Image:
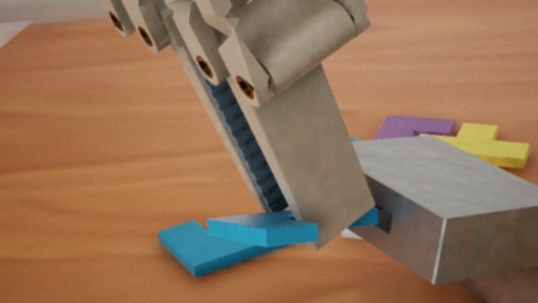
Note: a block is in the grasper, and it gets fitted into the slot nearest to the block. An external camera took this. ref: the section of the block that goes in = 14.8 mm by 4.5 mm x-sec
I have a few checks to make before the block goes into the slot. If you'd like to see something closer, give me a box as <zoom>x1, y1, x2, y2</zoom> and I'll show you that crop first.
<zoom>150, 3, 450, 303</zoom>
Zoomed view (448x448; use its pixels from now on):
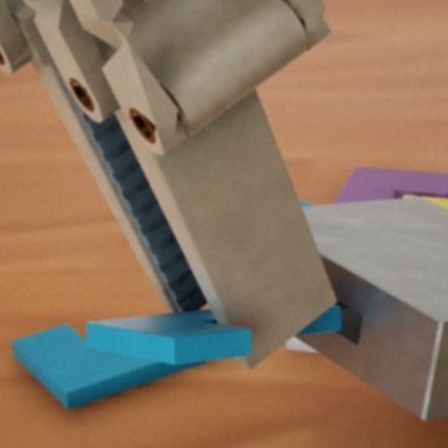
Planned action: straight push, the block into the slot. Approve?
No. Twist the block 17° clockwise, as seen from its back end. Then push it straight in.
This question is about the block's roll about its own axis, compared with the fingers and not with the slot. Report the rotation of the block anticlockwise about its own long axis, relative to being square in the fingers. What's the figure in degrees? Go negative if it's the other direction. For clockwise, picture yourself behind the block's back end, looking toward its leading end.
16
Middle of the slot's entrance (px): [333, 314]
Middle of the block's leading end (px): [316, 314]
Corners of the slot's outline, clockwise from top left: [310, 283], [363, 315], [358, 345], [305, 312]
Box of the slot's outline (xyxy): [305, 283, 363, 345]
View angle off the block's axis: 54°
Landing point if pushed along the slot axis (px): [333, 312]
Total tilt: 2°
